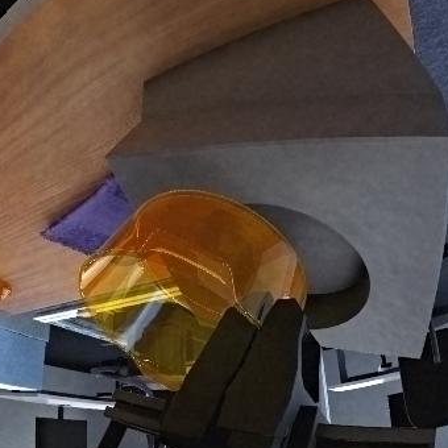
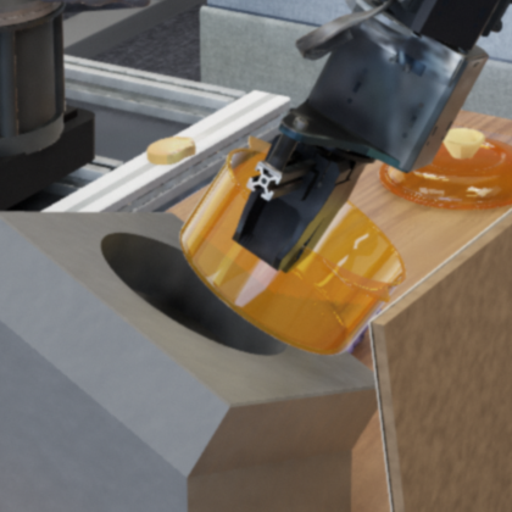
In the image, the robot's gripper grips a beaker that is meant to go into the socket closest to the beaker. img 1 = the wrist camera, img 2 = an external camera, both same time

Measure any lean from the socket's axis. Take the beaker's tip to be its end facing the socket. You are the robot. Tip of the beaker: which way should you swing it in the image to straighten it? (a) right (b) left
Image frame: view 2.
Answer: a
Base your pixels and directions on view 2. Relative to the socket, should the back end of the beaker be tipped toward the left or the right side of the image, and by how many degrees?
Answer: Toward the left side, 4.5 degrees
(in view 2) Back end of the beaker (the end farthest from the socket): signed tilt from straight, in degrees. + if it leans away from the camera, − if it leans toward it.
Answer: -2.2°
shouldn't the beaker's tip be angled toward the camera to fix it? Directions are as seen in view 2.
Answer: yes
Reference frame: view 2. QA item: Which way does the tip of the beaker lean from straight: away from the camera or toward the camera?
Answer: The tip leans 2.2° away from the camera.
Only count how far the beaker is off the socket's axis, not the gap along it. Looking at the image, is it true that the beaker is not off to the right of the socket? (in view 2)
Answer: No
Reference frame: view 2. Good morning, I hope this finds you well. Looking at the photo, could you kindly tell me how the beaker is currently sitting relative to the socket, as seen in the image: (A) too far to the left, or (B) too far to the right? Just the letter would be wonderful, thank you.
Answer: B
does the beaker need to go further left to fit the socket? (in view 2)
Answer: yes
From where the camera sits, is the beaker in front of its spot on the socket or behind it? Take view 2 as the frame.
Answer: behind
